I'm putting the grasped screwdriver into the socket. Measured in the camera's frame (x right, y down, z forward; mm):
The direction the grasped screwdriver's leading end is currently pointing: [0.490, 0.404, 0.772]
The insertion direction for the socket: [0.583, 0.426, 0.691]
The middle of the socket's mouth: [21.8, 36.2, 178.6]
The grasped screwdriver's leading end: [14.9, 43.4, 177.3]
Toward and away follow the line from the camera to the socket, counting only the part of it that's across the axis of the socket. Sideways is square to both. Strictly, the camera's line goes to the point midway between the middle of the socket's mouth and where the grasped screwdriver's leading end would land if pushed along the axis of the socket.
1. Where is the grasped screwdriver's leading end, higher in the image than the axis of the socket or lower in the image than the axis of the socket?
Lower
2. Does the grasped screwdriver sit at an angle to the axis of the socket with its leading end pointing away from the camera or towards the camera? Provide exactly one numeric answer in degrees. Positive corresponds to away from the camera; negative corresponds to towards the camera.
7
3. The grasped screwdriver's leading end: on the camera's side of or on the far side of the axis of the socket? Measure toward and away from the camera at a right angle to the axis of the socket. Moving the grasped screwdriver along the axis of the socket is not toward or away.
Far side
